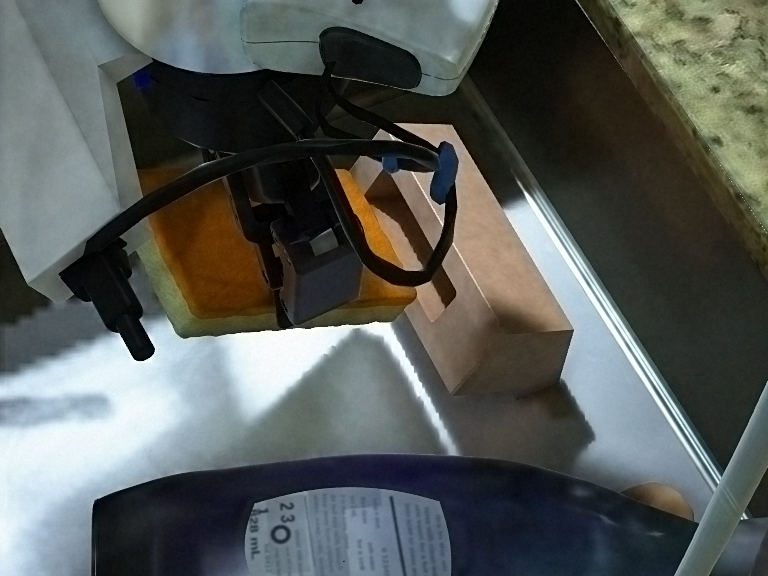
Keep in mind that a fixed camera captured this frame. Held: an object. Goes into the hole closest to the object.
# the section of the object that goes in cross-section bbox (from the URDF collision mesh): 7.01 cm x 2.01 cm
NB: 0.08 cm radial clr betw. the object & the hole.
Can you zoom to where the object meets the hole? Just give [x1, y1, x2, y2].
[50, 40, 500, 490]
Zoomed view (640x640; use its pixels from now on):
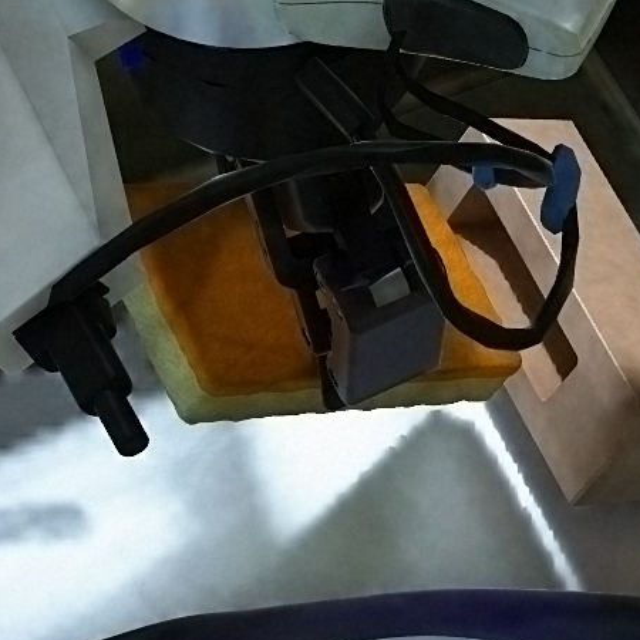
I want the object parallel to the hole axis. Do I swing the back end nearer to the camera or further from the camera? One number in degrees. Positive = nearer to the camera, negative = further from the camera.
-2
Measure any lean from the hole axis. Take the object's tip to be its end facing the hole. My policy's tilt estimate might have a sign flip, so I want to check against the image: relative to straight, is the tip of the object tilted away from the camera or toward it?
The tip is tilted away from the camera.
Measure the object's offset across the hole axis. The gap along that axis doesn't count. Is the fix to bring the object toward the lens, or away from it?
Away from the lens, 3 mm.
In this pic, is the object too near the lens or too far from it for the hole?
Too near
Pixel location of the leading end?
x=461, y=290
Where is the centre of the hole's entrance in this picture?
x=510, y=290
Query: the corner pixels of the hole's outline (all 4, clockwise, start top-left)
x=477, y=178, x=580, y=360, x=543, y=404, x=442, y=224
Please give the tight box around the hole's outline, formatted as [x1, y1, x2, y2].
[442, 178, 580, 404]
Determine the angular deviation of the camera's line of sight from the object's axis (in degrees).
47°
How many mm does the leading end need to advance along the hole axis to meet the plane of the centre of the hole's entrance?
22 mm
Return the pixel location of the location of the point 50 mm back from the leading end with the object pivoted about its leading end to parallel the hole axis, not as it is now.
x=329, y=294
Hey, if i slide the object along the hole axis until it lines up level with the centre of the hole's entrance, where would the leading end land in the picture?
x=517, y=289
